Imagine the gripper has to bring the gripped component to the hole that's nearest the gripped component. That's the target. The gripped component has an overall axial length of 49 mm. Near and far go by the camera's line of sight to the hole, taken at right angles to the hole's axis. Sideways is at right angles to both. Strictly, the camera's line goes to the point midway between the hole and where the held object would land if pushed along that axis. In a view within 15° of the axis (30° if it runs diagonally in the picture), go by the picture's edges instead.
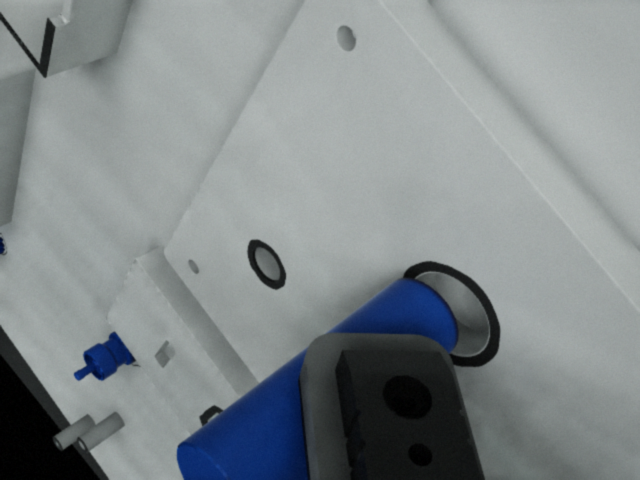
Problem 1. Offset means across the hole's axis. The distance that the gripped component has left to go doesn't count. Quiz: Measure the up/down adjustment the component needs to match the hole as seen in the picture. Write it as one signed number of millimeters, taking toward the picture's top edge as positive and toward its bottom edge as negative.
-2.7 mm
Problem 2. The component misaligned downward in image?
No
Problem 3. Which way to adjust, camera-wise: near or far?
Near.
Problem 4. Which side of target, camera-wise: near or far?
Far.
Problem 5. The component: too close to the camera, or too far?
Too far
